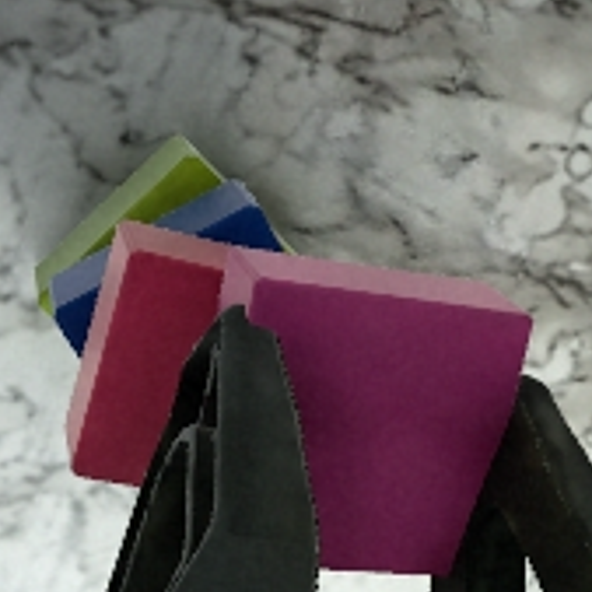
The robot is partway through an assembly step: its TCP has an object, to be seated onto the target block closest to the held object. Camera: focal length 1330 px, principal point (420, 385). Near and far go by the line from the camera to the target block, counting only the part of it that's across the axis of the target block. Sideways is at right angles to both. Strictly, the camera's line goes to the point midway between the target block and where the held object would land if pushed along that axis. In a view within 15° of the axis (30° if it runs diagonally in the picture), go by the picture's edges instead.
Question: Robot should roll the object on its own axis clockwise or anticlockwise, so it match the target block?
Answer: clockwise
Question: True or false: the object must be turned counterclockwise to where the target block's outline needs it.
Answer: False
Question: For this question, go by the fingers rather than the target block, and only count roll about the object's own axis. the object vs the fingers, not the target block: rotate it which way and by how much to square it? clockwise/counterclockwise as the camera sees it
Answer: clockwise, 7°
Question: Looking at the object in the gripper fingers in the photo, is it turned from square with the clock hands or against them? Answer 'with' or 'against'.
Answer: against
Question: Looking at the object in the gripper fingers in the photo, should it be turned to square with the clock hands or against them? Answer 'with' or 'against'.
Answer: with
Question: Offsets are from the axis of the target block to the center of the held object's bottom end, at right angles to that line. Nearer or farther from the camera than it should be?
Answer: nearer
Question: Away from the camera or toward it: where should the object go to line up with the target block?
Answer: Away from it
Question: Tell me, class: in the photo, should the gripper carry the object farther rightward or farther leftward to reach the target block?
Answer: It should carry it farther leftward.
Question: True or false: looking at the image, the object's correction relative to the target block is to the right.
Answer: False
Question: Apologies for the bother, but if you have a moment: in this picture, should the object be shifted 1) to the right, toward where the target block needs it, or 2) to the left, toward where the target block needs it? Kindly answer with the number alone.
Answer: 2
